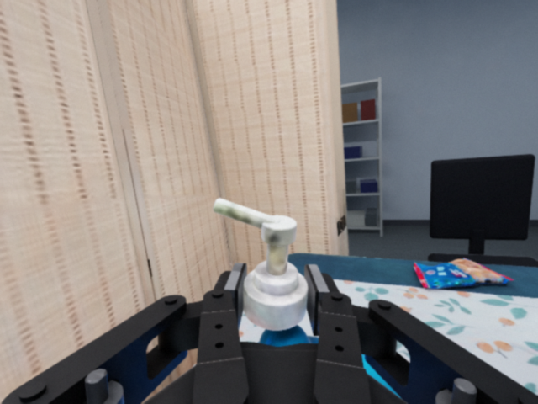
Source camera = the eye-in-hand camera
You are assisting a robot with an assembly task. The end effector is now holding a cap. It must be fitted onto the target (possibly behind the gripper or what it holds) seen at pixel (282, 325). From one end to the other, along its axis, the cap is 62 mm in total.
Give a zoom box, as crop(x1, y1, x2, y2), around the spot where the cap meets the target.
crop(210, 250, 330, 370)
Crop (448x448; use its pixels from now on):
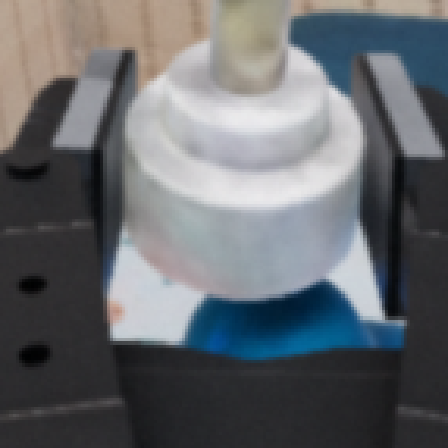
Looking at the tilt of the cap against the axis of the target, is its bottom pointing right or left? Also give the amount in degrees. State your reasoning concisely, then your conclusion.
Bottom at [239, 211]
30 mm back along its center line: [249, 41]
If it were straight, that would be at [222, 27]
The difference has a component of 25.7 px right
At about 6.83 px/mm, that's 25.7 / 6.83 = 3.8 mm
Its tail end leans asin(3.8 / 30) = 7° that way, so its bottom points left
Answer: left, 7°
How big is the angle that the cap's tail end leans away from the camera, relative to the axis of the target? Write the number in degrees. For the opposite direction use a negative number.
-9
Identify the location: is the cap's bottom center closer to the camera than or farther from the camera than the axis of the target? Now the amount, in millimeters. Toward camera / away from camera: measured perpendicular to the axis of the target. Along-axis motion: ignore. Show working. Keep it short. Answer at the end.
Bottom at [239, 211], target at [269, 282]
Gap along the axis ≈ 8.6 mm
Pushed straight on, it lands at [244, 261]
Its miss has a component of 23.9 px farther from the camera
Scale that way ≈ 4.14 px/mm
Offset = 23.9 / 4.14 = 5.8 mm
Answer: farther, 5.8 mm
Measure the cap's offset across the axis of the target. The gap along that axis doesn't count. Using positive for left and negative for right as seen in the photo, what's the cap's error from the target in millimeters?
+3.6 mm
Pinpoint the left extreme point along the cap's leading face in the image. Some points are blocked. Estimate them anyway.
[121, 209]
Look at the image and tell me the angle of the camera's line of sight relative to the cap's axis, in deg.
49°
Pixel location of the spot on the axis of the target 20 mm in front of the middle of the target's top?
[258, 160]
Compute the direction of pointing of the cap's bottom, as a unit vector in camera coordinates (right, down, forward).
[-0.04, 0.94, 0.32]
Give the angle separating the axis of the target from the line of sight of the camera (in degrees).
54°
